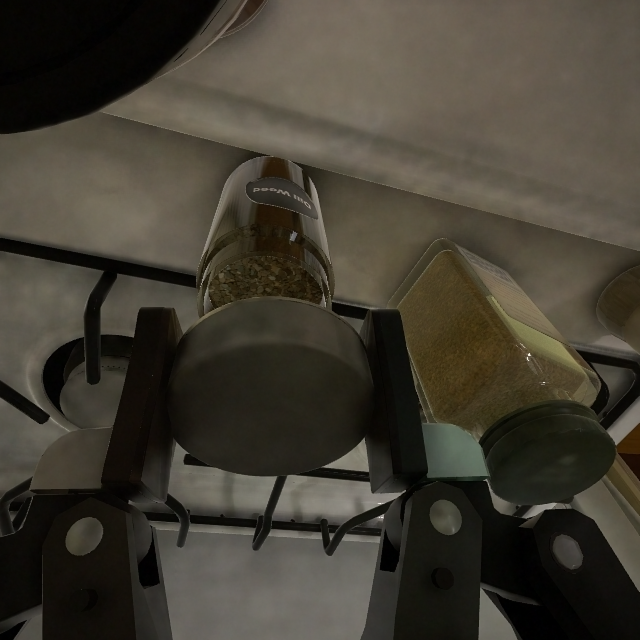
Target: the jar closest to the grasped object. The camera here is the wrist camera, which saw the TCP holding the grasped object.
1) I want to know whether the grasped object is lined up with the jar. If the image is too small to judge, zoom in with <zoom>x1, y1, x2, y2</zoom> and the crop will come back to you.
<zoom>100, 100, 490, 490</zoom>
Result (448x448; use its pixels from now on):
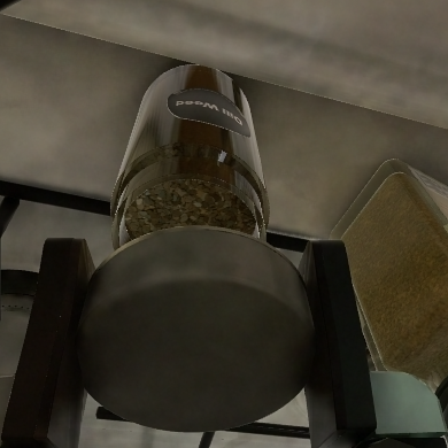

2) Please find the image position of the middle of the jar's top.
(190, 242)

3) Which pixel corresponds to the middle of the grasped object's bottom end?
(198, 314)

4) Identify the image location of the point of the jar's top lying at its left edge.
(110, 239)

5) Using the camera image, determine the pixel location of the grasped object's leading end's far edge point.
(195, 382)

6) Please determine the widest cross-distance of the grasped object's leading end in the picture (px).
224 px

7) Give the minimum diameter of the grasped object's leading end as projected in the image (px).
158 px

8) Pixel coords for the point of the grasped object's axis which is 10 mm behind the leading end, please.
(198, 352)

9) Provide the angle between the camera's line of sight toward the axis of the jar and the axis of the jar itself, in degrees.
35°

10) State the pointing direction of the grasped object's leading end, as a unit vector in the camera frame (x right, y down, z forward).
[-0.08, -0.62, 0.78]

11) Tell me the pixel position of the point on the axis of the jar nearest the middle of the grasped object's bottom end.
(186, 322)

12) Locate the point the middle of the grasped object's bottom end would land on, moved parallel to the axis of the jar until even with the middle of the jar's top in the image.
(200, 235)

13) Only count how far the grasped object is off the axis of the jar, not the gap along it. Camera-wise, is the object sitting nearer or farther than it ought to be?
nearer

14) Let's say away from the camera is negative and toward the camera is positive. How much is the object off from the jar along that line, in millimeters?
+2.5 mm

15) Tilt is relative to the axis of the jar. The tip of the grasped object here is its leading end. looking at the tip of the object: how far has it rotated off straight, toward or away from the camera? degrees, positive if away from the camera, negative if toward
-3°

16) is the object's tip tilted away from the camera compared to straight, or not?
no

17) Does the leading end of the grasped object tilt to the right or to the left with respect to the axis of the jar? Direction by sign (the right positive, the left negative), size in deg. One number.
-1
